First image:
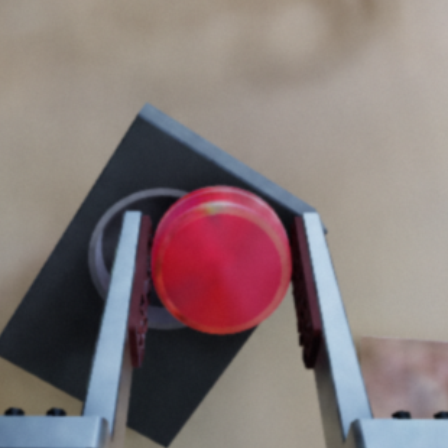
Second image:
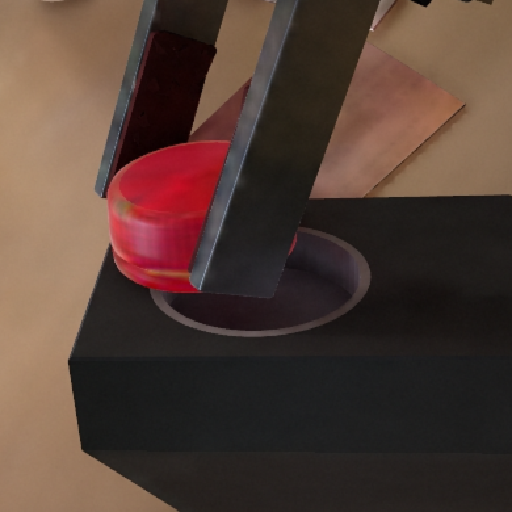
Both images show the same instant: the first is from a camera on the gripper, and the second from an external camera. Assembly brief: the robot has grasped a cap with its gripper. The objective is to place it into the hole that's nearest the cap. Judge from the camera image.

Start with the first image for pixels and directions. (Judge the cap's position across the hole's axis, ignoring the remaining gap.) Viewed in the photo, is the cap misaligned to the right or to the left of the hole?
Right
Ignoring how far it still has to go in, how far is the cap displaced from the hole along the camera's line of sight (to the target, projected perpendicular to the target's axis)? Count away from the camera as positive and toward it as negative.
-5.3 mm
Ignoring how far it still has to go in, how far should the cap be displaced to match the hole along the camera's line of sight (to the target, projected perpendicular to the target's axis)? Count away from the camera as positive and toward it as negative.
+5.3 mm
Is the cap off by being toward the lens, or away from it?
Toward the lens, 5.3 mm.
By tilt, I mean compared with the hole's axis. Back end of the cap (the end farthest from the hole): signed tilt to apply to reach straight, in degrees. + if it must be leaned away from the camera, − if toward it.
3°
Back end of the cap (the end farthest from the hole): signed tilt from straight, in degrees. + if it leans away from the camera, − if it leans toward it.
-3°
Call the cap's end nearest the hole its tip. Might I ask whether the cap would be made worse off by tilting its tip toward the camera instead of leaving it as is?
No
